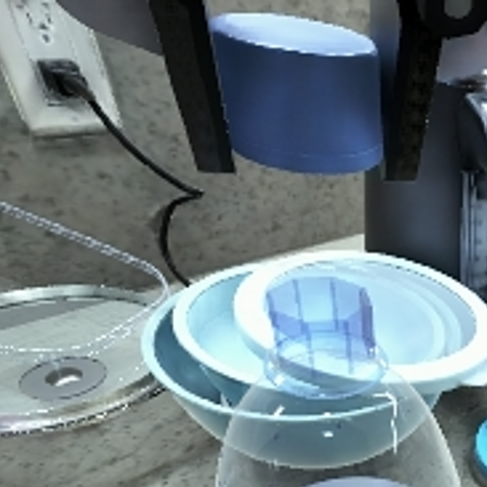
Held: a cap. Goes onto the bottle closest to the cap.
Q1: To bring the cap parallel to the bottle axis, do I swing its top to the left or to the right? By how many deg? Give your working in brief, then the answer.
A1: Leading end at x=308, y=146
10 mm back along its center line: x=302, y=88
If it were straight, that would be at x=301, y=88
The difference has a component of 1.3 px to the right
At about 5.58 px/mm, that's 1.3 / 5.58 = 0.2 mm
Its top leans asin(0.2 / 10) = 1° that way, so its leading end points to the left
So: 1 degree left

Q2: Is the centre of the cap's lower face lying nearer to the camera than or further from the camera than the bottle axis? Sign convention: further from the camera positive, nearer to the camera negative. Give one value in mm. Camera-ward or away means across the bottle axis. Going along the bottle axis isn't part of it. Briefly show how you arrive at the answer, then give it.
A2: Leading end at x=308, y=146, bottle at x=319, y=299
Gap along the axis ≈ 31.2 mm
Pushed straight on, it lands at x=325, y=290
Its miss has a component of 8.4 px further from the camera
Scale that way ≈ 2.0 px/mm
Offset = 8.4 / 2.0 = 4.2 mm
So: 4.2
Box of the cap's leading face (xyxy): [226, 121, 383, 175]
